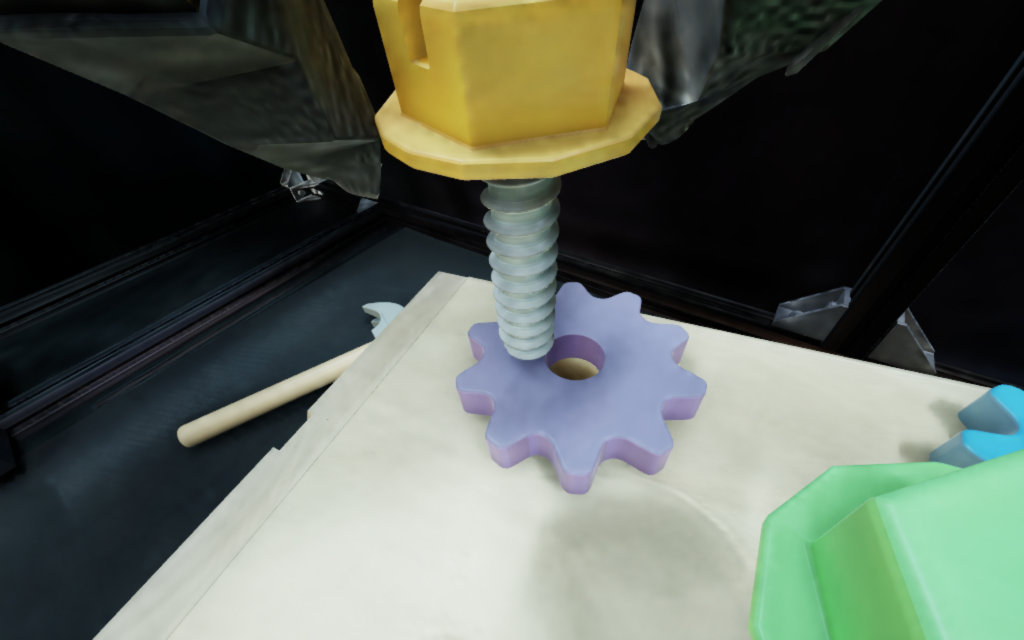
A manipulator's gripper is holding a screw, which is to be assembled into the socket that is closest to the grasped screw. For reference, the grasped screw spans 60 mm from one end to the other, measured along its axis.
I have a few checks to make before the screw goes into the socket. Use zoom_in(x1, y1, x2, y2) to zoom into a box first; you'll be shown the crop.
zoom_in(340, 130, 660, 450)
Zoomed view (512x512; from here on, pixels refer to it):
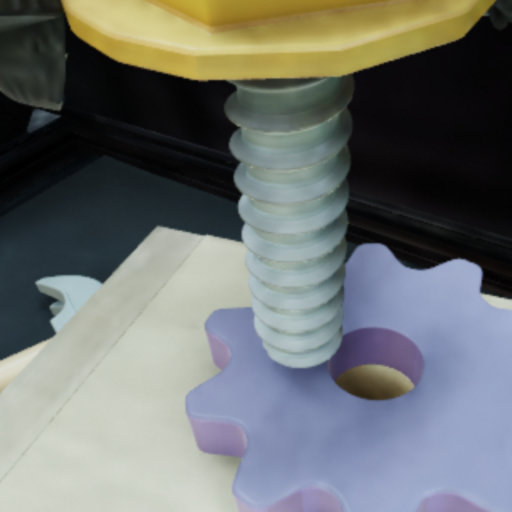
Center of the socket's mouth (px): [375, 360]
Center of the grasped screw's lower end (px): [302, 338]
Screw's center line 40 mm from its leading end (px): [291, 59]
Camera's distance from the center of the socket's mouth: 8.4 cm
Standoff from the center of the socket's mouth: 4 mm
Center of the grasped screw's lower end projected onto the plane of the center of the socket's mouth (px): [303, 357]

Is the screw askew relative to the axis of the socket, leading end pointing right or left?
Left

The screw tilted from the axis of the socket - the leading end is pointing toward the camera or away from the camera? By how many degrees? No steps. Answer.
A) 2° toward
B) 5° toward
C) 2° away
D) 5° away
D

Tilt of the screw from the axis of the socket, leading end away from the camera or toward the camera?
Away

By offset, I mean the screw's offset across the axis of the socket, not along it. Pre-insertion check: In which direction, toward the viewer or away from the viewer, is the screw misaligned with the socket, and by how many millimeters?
Away from the viewer, 1 mm

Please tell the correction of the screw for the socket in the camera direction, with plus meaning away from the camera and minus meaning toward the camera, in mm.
-1 mm
